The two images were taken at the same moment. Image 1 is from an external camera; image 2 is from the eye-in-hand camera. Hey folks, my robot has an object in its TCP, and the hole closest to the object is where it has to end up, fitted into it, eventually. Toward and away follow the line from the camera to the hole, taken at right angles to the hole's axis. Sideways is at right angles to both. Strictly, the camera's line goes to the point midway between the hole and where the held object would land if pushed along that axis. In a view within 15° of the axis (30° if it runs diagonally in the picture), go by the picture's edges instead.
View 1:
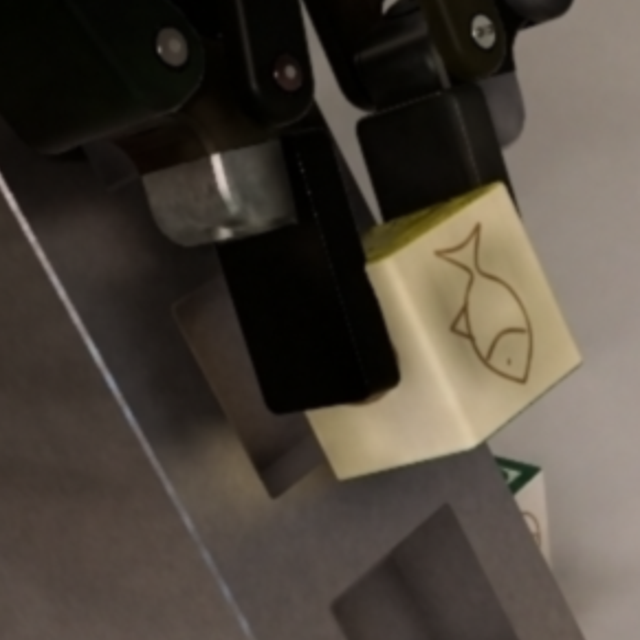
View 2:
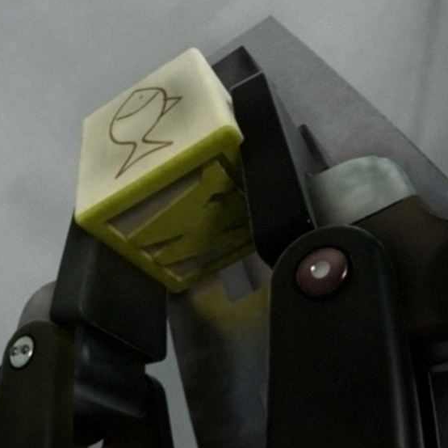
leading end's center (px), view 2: [220, 210]
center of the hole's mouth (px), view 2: [272, 205]
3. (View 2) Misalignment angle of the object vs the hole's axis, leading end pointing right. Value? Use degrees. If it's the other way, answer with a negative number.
-1
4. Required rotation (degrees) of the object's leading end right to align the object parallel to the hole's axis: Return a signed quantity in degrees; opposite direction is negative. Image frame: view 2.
1
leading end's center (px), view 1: [353, 353]
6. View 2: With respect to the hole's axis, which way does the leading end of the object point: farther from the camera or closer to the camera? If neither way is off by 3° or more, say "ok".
ok
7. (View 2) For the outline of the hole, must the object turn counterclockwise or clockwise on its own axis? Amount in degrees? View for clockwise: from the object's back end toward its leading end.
1° counterclockwise
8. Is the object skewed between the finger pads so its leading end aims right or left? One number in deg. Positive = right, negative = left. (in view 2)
-1
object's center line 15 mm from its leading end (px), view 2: [184, 170]
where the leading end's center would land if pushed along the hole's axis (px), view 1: [345, 356]
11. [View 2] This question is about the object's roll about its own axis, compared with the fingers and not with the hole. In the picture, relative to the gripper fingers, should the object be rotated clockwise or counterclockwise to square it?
It should be rotated clockwise.
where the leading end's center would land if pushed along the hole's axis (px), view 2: [225, 215]
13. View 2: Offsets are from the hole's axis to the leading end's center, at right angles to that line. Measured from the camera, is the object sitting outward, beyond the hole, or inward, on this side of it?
Outward
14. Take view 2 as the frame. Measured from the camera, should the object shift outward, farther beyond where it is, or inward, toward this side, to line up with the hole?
Inward
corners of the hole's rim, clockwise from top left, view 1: [166, 303], [304, 220], [399, 406], [272, 501]
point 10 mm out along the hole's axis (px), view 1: [332, 343]
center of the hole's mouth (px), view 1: [288, 357]
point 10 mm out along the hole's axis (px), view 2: [251, 179]
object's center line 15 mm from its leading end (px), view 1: [420, 333]
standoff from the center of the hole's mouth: 2 mm
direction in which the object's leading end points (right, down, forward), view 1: [-0.72, 0.14, 0.68]
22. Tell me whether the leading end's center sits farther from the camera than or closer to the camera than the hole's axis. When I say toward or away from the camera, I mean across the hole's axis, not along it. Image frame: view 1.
farther
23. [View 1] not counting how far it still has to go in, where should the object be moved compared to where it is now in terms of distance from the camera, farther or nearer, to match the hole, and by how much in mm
nearer, 11 mm
